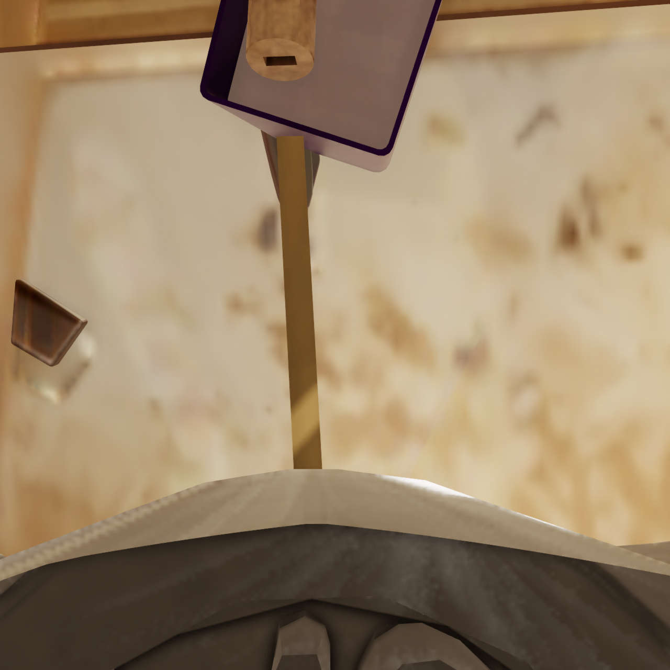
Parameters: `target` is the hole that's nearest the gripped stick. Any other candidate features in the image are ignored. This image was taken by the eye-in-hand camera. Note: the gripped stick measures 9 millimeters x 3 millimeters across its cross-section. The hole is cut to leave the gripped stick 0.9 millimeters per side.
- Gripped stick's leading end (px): (290, 138)
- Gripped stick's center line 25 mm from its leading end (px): (294, 210)
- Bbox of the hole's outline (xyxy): [262, 55, 297, 65]
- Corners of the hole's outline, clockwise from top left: (262, 56), (294, 55), (297, 64), (266, 65)
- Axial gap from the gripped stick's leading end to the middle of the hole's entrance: 25.9 mm
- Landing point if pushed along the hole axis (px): (293, 65)

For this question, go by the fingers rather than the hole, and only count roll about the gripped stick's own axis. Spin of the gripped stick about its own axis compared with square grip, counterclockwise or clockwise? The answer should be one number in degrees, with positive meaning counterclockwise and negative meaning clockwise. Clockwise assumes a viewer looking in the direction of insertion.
-2

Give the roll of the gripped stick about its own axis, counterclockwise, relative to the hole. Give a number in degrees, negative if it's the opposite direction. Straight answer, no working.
-10

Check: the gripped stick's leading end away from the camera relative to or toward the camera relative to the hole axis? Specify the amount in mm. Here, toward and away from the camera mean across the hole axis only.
1.9 mm away

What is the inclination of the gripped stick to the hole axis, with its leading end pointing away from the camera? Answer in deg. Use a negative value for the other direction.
-1

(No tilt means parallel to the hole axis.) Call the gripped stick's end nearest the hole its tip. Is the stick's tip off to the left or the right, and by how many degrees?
The left, 5°

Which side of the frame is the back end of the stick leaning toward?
Right
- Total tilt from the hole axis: 5°
